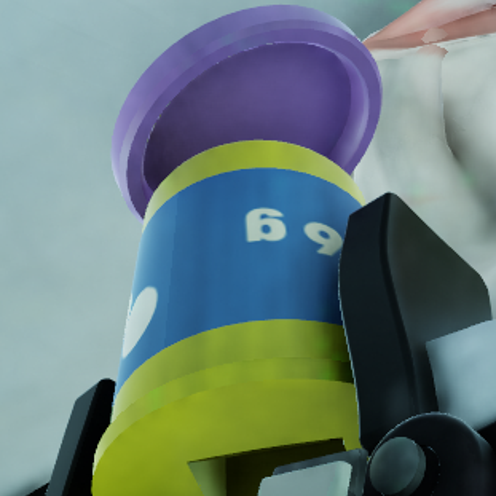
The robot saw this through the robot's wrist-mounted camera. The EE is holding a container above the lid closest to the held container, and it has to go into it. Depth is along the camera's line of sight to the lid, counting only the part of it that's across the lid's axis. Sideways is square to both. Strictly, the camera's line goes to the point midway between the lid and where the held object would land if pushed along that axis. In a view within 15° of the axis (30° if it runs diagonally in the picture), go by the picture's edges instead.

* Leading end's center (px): (256,224)
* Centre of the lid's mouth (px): (259,146)
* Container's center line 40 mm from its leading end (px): (266,440)
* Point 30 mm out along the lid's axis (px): (334,271)
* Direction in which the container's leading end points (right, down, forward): [-0.03, -0.61, 0.79]
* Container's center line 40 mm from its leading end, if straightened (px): (368,431)
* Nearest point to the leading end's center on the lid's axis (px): (289,196)
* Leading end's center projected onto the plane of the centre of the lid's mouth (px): (227,172)
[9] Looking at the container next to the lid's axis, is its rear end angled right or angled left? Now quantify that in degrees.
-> Left, 17.7°
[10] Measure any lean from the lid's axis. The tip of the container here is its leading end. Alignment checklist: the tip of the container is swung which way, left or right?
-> right
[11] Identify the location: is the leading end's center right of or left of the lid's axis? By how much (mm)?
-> Left, 7 mm
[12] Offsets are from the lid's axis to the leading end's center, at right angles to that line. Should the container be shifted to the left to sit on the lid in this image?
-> No
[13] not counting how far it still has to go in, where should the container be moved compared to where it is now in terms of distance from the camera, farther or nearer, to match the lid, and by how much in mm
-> nearer, 2 mm
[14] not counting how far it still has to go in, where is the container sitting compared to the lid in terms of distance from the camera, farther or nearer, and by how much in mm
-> farther, 2 mm
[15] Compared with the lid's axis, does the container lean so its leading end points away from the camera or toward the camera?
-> Away
